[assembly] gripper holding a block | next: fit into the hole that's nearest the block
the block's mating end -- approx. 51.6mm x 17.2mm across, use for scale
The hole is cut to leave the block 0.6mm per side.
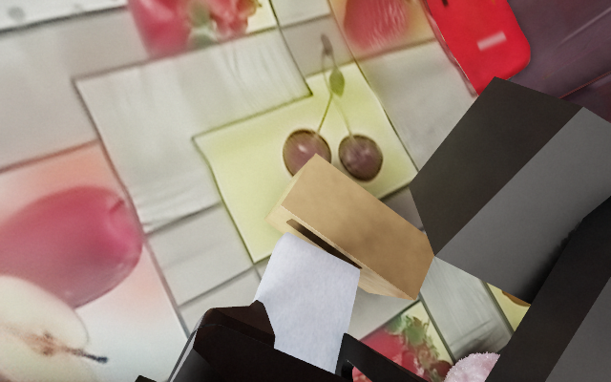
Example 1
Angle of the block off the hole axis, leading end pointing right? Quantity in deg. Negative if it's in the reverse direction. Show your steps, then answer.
Leading end at (319, 253)
50 mm back along its center line: (292, 340)
If it were straight, that would be at (273, 332)
The difference has a component of 19.8 px right
At about 1.95 px/mm, that's 19.8 / 1.95 = 10.2 mm
Its back end leans asin(10.2 / 50) = 12° that way, so its leading end points left
Final answer: -12
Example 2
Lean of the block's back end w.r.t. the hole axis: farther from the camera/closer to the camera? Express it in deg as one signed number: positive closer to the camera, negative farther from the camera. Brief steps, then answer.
If it were straight, the block would be seen about 78° from end-on
It's seen about 64° from end-on
Its back end leans 78 - 64 = 14° closer to the camera, so its leading end points farther from the camera
Final answer: 14
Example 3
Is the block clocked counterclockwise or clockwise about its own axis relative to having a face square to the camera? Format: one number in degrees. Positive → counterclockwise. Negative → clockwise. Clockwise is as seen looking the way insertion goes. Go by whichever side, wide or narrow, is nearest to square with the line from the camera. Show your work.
Across its leading end, its midline runs from (282, 234) to (354, 271)
Square to the camera, that would run from (279, 240) to (360, 267)
So it's rolled about 20° clockwise
Final answer: -20
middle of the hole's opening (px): (323, 244)
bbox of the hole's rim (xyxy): [284, 218, 364, 269]
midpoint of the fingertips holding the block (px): (297, 328)
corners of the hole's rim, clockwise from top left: (284, 222), (292, 218), (364, 269), (350, 268)
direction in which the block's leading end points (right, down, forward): [0.30, -0.75, 0.58]
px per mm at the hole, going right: 1.7
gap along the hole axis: 6.0 mm
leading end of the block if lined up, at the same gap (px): (318, 253)
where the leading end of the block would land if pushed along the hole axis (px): (324, 245)
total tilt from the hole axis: 18 deg
